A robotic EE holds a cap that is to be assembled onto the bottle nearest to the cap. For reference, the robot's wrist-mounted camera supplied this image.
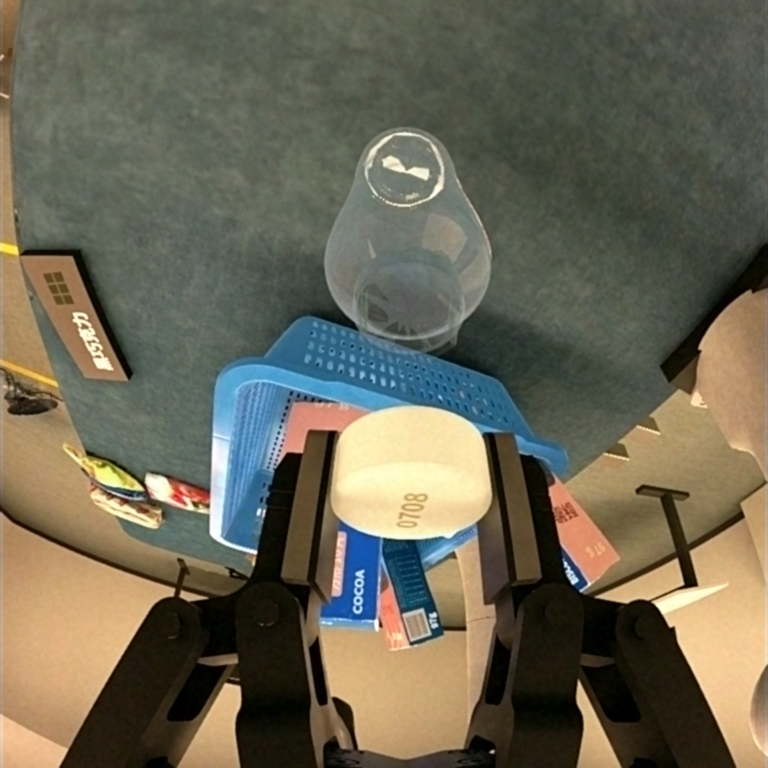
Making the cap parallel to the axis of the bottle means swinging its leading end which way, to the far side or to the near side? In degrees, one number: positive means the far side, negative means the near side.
0
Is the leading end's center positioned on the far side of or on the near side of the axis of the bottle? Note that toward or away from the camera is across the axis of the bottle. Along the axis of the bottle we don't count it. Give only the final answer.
far side
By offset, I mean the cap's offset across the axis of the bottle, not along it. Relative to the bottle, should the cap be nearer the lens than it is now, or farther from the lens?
Nearer
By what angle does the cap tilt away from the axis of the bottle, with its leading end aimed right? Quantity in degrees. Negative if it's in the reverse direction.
-1
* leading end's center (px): (410, 450)
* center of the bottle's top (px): (409, 328)
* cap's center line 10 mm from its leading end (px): (410, 486)
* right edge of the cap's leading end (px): (483, 449)
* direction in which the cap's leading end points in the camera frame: [0.03, -0.72, 0.69]
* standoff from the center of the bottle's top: 34.5 mm
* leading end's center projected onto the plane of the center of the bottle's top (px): (409, 355)
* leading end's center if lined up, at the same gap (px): (409, 424)
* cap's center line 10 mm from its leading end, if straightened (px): (410, 486)
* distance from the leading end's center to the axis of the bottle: 10.5 mm
